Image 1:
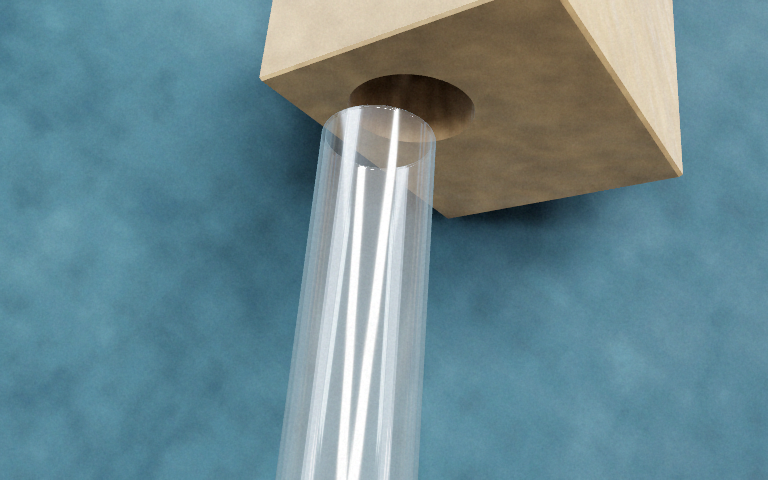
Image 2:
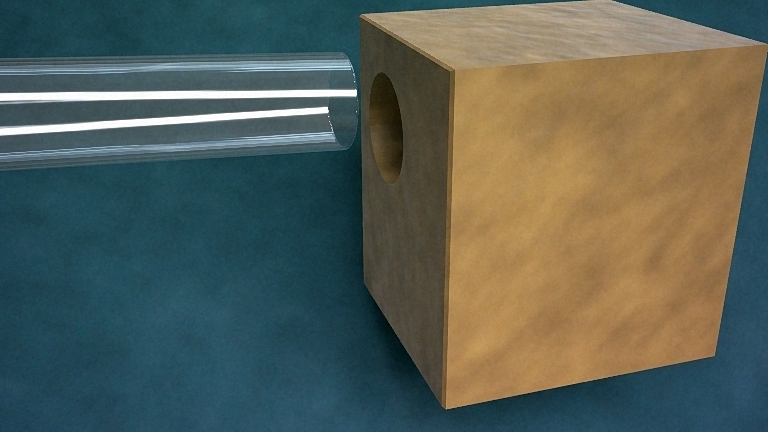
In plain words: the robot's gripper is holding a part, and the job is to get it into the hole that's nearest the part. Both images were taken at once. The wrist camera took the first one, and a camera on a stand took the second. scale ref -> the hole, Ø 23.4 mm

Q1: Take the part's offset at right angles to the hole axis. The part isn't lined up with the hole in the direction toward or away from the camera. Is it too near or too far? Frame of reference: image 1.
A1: Too near
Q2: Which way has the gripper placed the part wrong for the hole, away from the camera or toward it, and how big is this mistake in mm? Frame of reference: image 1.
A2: Toward the camera, 4 mm.
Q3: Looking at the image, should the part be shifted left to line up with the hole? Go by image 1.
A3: No
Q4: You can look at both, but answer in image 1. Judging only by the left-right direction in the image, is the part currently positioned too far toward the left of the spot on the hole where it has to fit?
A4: Yes
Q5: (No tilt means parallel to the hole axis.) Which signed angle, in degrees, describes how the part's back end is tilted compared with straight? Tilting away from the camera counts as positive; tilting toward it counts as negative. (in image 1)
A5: -5°
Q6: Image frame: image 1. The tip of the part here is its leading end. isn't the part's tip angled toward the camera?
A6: no
